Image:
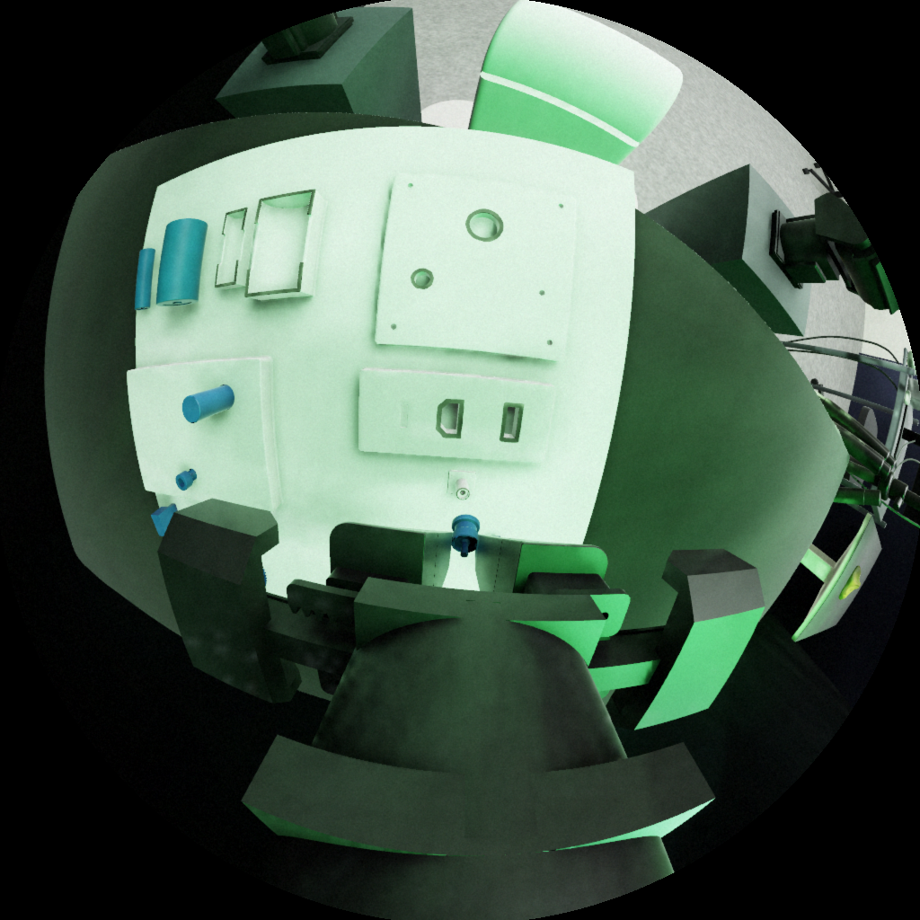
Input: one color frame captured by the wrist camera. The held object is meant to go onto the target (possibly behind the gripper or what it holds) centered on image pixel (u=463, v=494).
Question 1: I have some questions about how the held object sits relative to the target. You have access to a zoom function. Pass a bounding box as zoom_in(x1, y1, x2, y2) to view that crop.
zoom_in(380, 460, 490, 570)
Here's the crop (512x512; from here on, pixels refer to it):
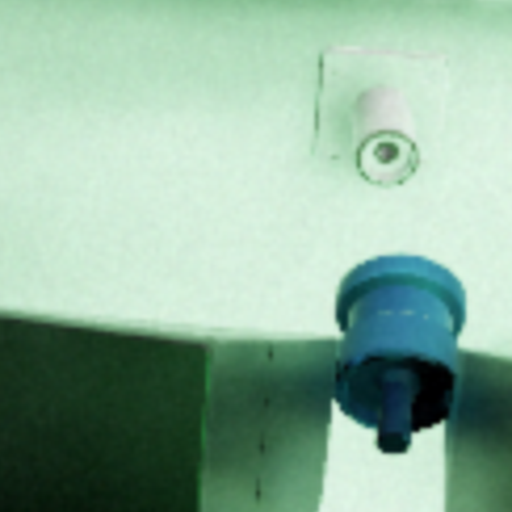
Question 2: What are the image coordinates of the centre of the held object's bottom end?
[401, 297]
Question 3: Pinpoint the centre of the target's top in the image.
[387, 160]
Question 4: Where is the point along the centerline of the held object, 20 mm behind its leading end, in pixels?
[394, 431]
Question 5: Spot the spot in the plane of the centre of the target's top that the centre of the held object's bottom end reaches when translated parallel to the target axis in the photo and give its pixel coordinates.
[384, 172]
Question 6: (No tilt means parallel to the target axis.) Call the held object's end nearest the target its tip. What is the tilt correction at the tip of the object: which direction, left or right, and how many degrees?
Left, 7°
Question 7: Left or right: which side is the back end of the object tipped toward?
Left
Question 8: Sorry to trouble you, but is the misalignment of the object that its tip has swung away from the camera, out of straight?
No
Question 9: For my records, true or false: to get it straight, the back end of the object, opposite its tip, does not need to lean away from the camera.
True
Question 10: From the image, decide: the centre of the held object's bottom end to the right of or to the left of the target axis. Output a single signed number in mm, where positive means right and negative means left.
-0.6
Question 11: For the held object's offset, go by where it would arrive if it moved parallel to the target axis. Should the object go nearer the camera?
Yes
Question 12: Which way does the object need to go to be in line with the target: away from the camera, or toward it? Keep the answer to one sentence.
It needs to go toward the camera.
